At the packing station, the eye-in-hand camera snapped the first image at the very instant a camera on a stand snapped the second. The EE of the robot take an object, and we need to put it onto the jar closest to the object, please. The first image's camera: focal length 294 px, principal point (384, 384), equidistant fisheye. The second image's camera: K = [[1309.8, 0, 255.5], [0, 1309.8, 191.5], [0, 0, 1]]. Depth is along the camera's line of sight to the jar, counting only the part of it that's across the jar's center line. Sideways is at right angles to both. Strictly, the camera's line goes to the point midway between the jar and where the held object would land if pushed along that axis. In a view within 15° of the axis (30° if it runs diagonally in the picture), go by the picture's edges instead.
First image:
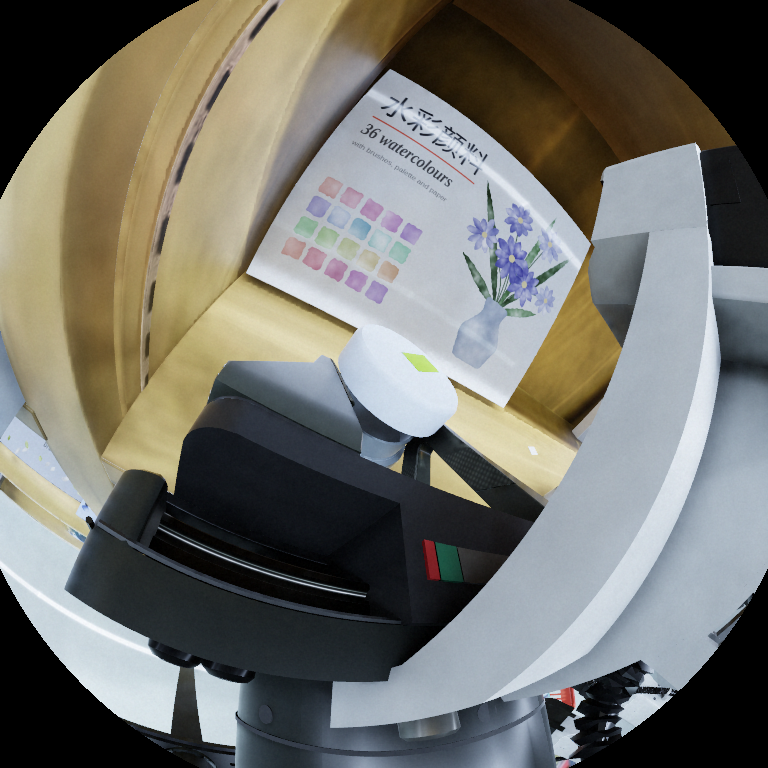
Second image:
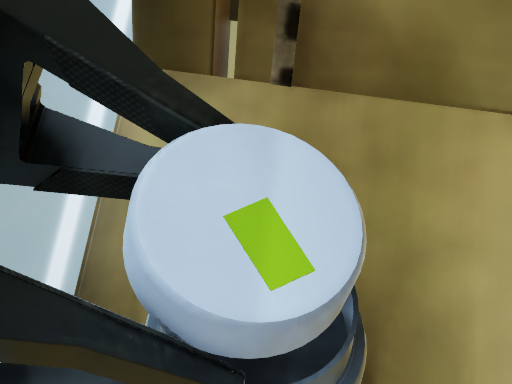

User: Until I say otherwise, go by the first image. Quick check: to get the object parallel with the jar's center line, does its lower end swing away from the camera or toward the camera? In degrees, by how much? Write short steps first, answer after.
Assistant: If it were straight, the object would be seen about 57° from end-on
It's seen about 65° from end-on
Its rear end leans 65 - 57 = 8° away from the camera, so its lower end points toward the camera
Answer: away, 8 degrees
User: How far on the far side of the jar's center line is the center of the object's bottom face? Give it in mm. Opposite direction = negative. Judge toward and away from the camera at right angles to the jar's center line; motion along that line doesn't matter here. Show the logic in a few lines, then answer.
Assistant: The first image: lower end at (389, 390), jar at (378, 403)
The second image: lower end at (238, 253), jar at (259, 303)
Let g be the gap along the axis, d the offset away from the first image's camera, and s the offset to the right in the first image
s ≈ -0.1 mm
In the first image it looks 6.5 mm out along the axis: 0.81 g + 0.59 d = 6.5
In the second image it looks -5.3 mm across the axis (right is positive): 0.87 d - 0.5 s = -5.3
Solving: g = 12.5 mm, d = -6.1 mm
Answer: -6.1
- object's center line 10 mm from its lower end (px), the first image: (405, 371)
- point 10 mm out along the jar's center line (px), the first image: (392, 388)
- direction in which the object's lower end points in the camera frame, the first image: [-0.58, 0.70, 0.42]
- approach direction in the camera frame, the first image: [-0.55, 0.64, 0.54]
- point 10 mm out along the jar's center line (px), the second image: (262, 277)
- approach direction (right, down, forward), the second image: [-0.06, 0.59, 0.81]
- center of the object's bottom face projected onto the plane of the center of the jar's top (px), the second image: (235, 287)
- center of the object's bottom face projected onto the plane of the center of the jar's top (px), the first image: (372, 409)
